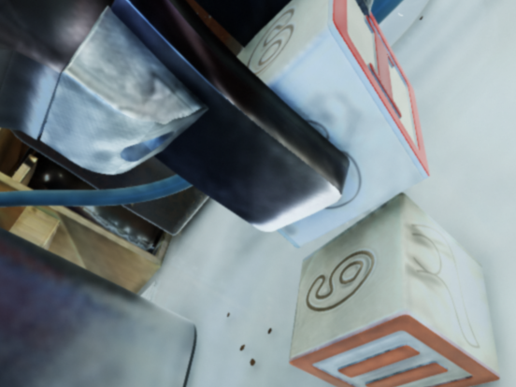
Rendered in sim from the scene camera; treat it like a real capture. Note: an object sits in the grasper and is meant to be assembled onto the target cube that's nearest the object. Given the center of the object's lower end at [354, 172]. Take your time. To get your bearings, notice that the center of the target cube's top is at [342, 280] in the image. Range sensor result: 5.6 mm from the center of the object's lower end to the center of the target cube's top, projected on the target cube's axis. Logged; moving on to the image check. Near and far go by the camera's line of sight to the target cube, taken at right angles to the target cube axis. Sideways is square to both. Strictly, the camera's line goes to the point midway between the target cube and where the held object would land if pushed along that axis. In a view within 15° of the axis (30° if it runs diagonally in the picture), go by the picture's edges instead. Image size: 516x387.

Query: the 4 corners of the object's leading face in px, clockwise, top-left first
[304, 168], [416, 88], [430, 178], [296, 251]
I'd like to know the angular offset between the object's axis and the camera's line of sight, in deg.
60
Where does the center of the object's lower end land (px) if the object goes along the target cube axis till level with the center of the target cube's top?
[371, 187]
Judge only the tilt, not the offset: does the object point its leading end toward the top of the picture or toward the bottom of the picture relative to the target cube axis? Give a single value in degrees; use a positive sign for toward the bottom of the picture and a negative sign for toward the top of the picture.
6
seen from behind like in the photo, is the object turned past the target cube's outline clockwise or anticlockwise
anticlockwise
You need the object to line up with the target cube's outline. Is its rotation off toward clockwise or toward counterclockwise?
It's off toward counterclockwise.
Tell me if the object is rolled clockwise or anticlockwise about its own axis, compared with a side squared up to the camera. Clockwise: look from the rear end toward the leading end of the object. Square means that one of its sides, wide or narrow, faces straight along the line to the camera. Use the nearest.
Clockwise
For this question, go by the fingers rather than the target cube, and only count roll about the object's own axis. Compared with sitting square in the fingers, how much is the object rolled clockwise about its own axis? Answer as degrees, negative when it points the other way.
-13
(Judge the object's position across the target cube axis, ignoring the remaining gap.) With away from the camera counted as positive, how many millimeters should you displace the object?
-15 mm
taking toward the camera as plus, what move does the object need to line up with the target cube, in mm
+15 mm
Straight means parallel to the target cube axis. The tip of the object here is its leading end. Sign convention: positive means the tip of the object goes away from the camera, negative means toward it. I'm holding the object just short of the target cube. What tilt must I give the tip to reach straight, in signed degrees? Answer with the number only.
-6
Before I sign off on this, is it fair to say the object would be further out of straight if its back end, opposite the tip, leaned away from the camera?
No
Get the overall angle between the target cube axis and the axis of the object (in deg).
9
